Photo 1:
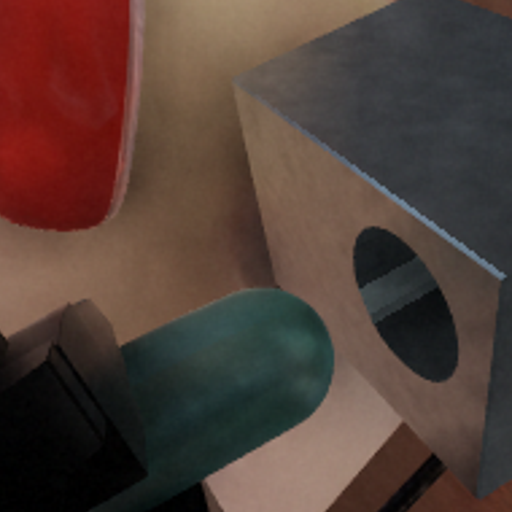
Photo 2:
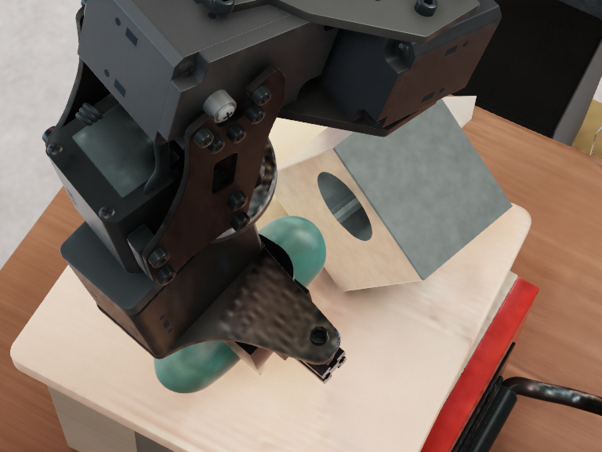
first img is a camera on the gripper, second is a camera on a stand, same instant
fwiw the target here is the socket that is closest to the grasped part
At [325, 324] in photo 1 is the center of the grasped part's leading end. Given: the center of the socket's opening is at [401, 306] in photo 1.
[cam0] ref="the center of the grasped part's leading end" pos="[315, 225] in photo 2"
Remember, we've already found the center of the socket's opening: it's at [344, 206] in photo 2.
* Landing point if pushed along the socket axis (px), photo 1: [386, 290]
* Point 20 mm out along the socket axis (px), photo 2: [302, 239]
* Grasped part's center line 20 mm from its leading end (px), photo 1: [214, 384]
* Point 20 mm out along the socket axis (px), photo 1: [293, 367]
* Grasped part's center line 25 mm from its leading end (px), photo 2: [265, 276]
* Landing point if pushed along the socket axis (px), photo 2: [339, 206]
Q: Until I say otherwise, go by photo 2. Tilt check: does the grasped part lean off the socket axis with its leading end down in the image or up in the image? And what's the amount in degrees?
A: 8° up
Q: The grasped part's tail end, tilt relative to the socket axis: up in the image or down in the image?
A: Down
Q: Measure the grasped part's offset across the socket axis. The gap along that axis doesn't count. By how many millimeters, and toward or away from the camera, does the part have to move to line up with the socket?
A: 3.6 mm toward the camera.
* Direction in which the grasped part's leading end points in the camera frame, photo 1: [0.88, -0.48, -0.03]
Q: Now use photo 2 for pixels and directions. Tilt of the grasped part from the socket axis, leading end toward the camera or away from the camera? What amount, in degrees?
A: 10° toward
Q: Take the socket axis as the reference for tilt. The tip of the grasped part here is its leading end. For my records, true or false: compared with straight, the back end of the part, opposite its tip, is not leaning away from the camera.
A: False
